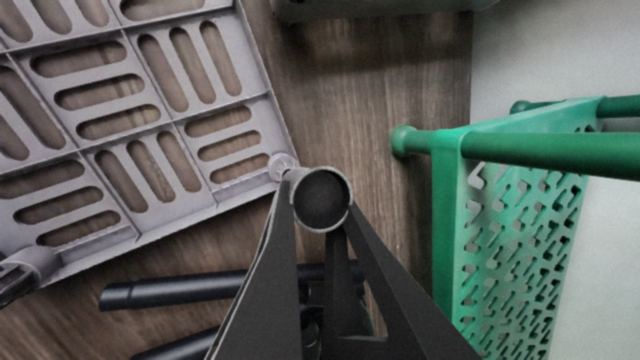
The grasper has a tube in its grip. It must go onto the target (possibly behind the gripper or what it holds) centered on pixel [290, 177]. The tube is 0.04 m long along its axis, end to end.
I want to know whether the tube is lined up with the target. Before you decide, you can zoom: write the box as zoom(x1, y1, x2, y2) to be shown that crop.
zoom(240, 150, 340, 250)
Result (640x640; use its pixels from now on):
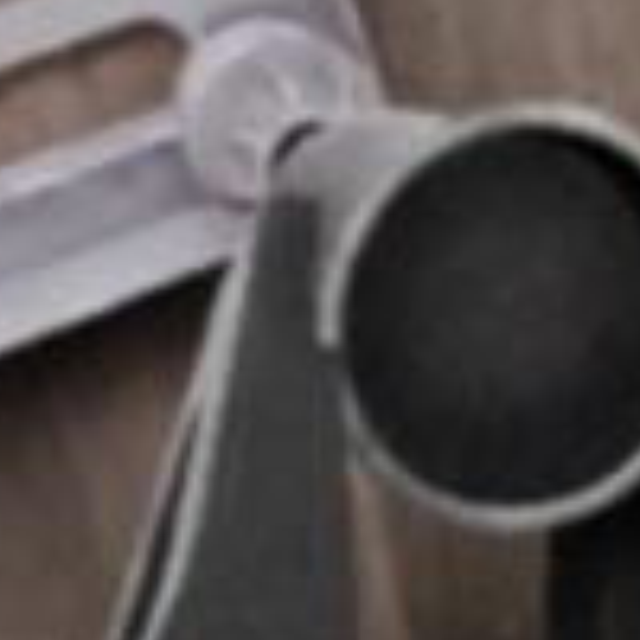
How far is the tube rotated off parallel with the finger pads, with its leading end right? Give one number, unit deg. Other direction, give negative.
0
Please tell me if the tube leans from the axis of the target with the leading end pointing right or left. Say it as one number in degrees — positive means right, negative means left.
-2
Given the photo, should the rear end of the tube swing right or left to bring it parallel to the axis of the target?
left
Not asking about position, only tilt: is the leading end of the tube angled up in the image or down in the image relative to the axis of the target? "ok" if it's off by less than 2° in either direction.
down
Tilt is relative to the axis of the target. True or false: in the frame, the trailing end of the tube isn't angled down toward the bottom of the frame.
True
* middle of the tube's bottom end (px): (377, 233)
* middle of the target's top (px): (323, 174)
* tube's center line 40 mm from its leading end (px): (533, 322)
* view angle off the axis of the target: 17°
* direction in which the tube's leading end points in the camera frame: [-0.34, -0.11, 0.93]
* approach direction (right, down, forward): [-0.32, -0.23, 0.92]
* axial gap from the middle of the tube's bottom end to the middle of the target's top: 25 mm
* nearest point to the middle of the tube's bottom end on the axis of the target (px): (374, 233)
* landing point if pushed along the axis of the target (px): (325, 174)
